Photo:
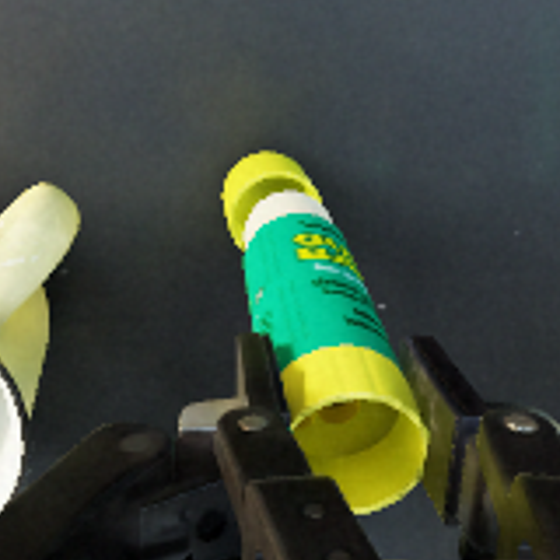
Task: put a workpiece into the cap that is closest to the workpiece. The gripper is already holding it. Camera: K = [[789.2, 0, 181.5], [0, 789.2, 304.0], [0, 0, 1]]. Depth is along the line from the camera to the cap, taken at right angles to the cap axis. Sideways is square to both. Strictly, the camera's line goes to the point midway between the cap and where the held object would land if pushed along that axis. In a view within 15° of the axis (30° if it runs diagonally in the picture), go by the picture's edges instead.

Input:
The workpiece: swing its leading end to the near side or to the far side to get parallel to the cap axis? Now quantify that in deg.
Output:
Far side, 3.5 degrees

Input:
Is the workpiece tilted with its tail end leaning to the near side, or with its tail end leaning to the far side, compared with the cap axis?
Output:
Far side

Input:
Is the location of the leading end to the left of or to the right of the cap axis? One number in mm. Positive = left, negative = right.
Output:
-2

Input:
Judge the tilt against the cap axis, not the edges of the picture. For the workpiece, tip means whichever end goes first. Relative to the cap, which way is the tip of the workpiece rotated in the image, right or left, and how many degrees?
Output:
Right, 3.6 degrees
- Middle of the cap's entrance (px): (276, 217)
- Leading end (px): (286, 228)
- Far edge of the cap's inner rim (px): (292, 254)
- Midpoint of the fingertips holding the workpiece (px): (331, 377)
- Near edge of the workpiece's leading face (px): (270, 194)
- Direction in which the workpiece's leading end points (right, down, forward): [0.00, -0.48, 0.88]

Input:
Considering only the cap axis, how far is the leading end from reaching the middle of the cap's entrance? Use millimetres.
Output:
Unclear from this far: about 1 to 28 mm. A closer look would settle it.
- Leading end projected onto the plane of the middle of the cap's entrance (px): (281, 217)
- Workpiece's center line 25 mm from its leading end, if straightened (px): (299, 256)
